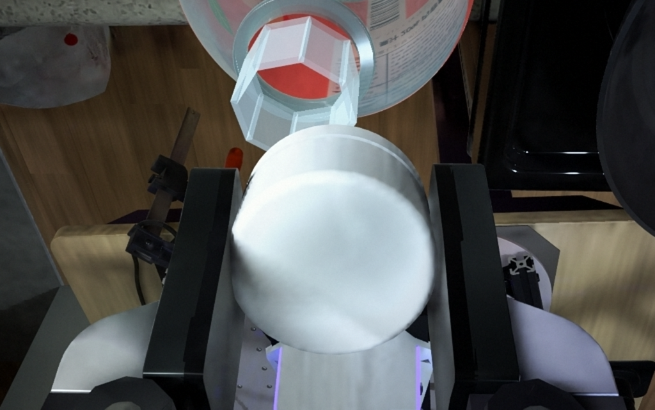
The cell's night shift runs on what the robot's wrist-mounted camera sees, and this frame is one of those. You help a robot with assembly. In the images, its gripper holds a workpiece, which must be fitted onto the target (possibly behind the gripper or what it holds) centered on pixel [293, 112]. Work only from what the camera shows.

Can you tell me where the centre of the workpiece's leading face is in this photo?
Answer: [335, 211]
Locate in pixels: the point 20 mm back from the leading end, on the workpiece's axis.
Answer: [329, 270]
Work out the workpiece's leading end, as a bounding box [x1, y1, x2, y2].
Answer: [244, 123, 427, 290]
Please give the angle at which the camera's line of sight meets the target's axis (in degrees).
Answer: 34 degrees
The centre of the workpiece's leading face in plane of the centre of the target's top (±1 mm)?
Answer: no
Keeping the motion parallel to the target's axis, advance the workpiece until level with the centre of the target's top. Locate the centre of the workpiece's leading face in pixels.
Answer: [344, 116]
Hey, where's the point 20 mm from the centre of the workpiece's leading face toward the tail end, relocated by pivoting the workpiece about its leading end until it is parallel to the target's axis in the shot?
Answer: [326, 303]
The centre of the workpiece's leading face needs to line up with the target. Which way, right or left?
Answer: left
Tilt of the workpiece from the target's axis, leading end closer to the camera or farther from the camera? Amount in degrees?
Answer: farther, 18 degrees
